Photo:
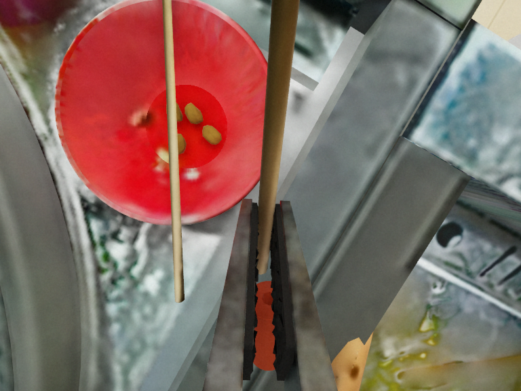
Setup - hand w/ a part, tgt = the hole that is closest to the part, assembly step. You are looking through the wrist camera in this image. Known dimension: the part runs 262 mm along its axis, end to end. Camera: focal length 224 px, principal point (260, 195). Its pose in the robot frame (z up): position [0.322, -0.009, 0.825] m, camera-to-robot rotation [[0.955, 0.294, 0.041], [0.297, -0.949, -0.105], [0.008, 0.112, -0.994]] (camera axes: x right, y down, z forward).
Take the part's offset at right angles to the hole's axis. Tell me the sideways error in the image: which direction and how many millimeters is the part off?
Left, 4.7 mm

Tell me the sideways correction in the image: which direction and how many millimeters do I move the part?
Right, 4.7 mm

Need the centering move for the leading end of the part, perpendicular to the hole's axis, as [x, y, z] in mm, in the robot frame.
[4.9, -1.1, 6.8]

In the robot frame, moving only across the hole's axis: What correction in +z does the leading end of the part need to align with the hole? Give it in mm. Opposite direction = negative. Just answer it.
6.8

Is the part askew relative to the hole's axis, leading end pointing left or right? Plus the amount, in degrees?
3.3° left

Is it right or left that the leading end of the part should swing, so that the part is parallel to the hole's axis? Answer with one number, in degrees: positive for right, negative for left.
3.3

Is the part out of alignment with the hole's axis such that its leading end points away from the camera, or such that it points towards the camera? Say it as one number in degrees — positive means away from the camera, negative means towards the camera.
10.7

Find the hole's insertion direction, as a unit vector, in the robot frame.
[0.28, -0.90, -0.35]

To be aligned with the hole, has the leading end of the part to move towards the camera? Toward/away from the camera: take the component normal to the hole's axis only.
yes

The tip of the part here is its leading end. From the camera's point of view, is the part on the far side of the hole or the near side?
The far side

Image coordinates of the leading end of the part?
(260, 270)

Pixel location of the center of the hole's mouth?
(269, 298)

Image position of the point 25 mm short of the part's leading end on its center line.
(263, 235)

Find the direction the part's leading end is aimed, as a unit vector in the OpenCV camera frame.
[-0.05, 0.79, 0.61]

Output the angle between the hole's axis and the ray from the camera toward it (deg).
38.5

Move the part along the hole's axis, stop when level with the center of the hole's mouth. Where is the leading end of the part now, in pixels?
(260, 286)

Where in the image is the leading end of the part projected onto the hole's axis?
(270, 281)

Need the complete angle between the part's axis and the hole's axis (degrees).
11.2
